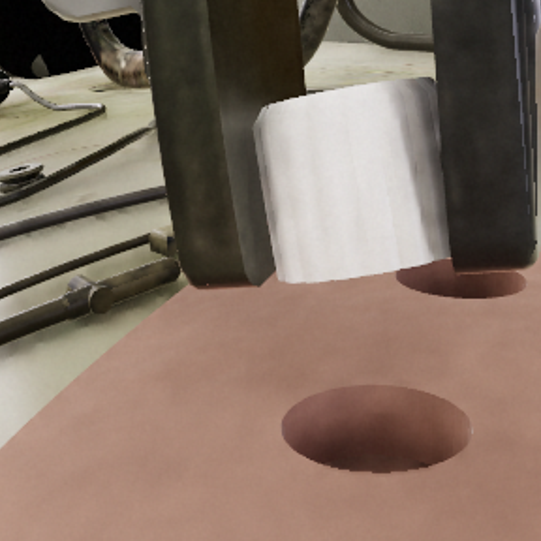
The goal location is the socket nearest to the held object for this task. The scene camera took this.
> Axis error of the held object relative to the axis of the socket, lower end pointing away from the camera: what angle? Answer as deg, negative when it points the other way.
-9
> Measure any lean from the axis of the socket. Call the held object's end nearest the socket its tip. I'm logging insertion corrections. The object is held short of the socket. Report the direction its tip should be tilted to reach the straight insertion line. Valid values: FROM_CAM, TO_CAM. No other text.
FROM_CAM
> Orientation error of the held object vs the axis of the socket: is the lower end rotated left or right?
right
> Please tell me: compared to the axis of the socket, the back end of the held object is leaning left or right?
left
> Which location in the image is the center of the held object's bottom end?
(375, 257)
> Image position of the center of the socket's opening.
(376, 424)
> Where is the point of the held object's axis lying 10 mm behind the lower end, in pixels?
(357, 153)
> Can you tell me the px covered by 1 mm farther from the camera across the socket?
4.9
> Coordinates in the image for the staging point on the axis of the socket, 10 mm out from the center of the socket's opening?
(374, 337)
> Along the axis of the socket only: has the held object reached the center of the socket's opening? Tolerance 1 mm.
no
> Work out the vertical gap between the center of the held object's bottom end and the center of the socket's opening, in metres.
0.018
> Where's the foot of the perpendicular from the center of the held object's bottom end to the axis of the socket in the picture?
(375, 256)
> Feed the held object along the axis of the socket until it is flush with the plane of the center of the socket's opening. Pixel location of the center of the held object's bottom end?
(376, 426)
